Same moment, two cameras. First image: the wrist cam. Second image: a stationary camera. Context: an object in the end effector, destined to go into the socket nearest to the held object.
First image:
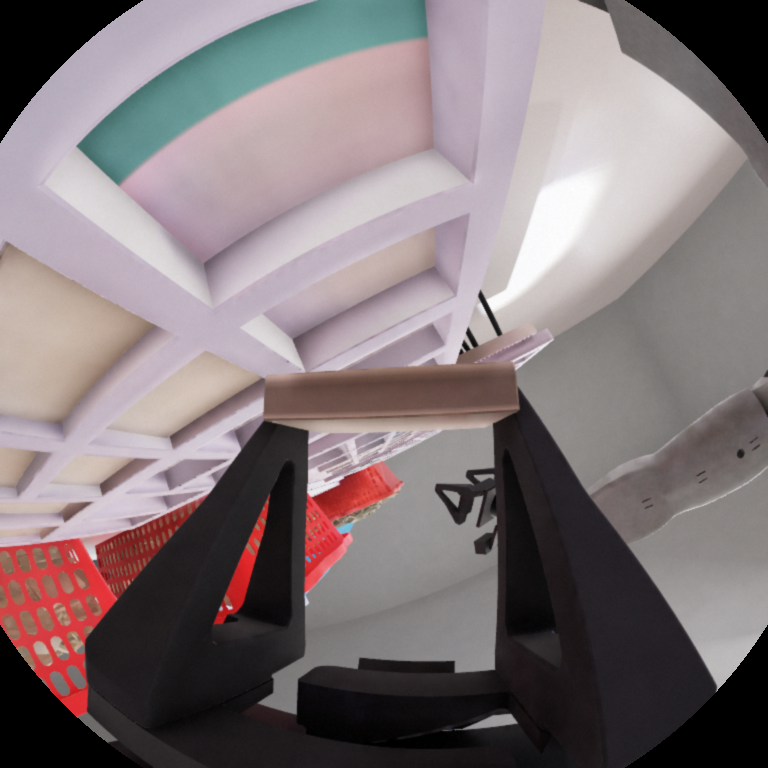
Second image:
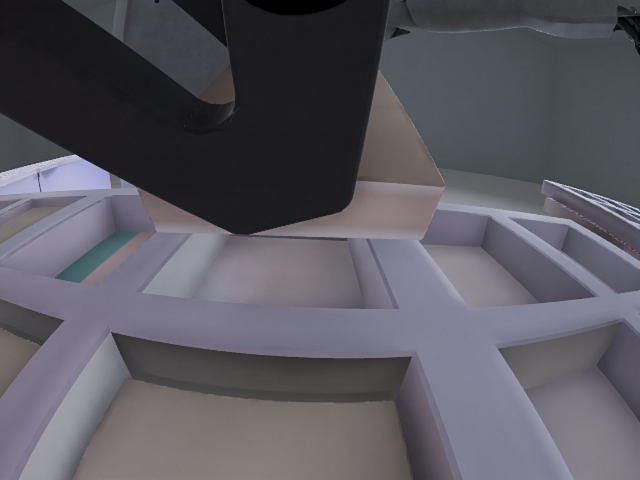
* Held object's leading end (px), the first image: (393, 387)
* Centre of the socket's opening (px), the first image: (369, 305)
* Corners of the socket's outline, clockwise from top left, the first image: (237, 328), (467, 212), (455, 295), (305, 373)
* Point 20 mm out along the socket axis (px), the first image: (404, 369)
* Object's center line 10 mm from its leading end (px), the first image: (394, 426)
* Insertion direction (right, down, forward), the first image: [-0.44, -0.86, 0.25]
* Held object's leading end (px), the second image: (296, 138)
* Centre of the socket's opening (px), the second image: (279, 231)
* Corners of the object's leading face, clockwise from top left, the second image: (235, 94), (371, 97), (423, 242), (155, 234)
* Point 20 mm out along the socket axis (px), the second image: (280, 144)
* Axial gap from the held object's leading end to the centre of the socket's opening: 21.8 mm
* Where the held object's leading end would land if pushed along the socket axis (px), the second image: (293, 240)
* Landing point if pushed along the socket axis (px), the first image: (358, 318)
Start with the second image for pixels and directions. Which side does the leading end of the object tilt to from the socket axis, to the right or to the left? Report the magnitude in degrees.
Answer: 2.7° right
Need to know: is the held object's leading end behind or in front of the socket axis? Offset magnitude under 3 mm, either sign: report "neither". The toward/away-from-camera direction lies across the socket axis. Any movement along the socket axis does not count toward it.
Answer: In front
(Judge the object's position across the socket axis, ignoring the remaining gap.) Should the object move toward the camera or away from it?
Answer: away
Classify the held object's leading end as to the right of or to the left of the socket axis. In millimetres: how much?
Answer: 3.2 mm right
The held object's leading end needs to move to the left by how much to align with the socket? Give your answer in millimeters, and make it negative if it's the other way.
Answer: +3.2
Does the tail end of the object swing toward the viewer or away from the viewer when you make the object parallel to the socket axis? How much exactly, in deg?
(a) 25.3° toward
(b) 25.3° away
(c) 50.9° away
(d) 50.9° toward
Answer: b
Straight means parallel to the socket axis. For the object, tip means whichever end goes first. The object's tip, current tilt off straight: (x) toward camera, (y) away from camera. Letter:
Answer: y
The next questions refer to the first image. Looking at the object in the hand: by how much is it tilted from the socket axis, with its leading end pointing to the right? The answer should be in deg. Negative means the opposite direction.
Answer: +25.4
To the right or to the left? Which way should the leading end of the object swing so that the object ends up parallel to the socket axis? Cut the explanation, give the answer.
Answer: Left
